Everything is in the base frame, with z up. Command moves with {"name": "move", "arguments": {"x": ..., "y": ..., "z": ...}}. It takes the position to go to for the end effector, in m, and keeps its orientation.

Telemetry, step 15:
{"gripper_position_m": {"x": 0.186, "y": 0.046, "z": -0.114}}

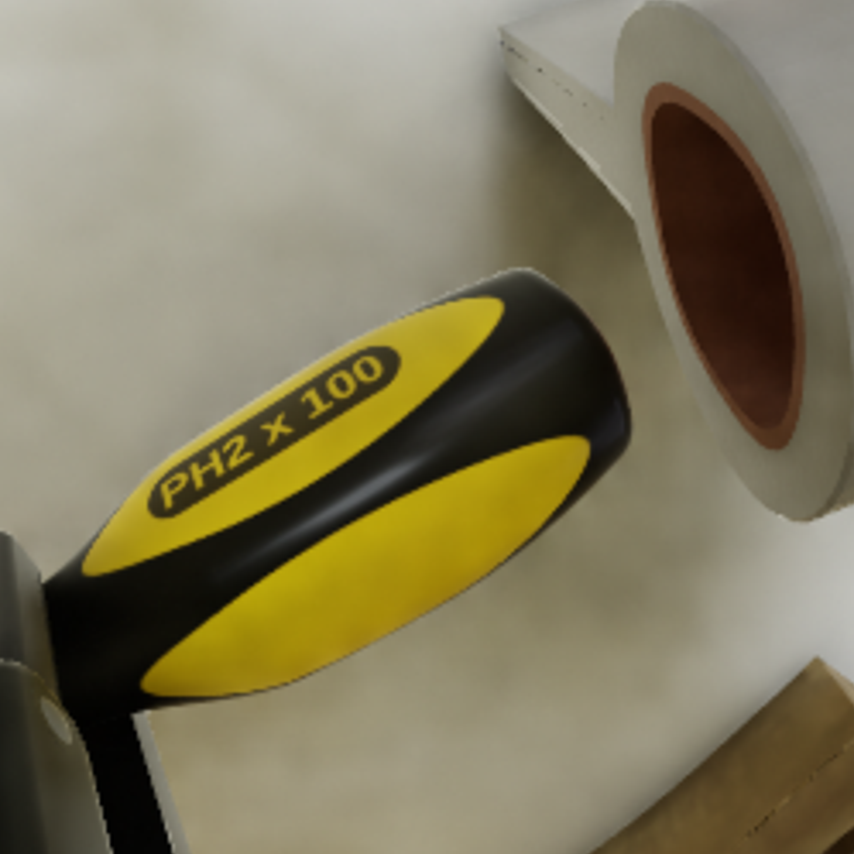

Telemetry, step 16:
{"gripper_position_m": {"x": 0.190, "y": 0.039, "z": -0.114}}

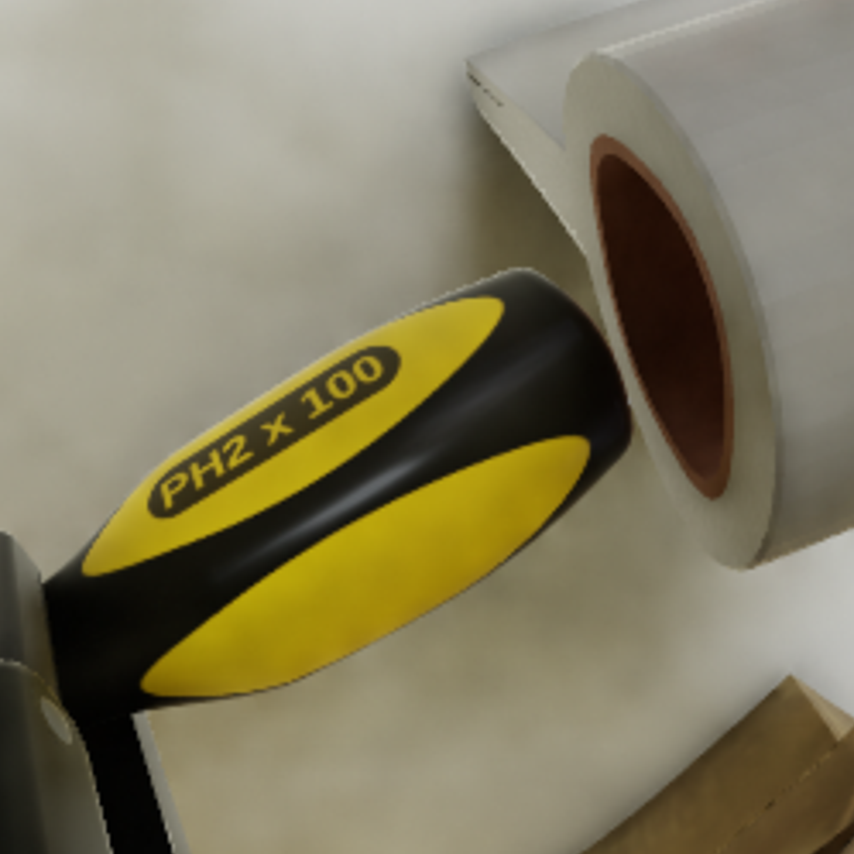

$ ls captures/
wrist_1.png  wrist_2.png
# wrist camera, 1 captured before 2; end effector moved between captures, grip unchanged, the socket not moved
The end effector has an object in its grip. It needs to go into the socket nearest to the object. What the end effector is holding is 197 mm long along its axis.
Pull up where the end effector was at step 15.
{"x": 0.186, "y": 0.046, "z": -0.114}
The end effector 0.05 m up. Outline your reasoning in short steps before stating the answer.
Now at {"x": 0.190, "y": 0.039, "z": -0.114}
Move by {"x": 0.000, "y": 0.000, "z": 0.050}
x: 0.190 + 0.000 = 0.190
y: 0.039 + 0.000 = 0.039
z: -0.114 + 0.050 = -0.064
=> {"name": "move", "arguments": {"x": 0.190, "y": 0.039, "z": -0.064}}
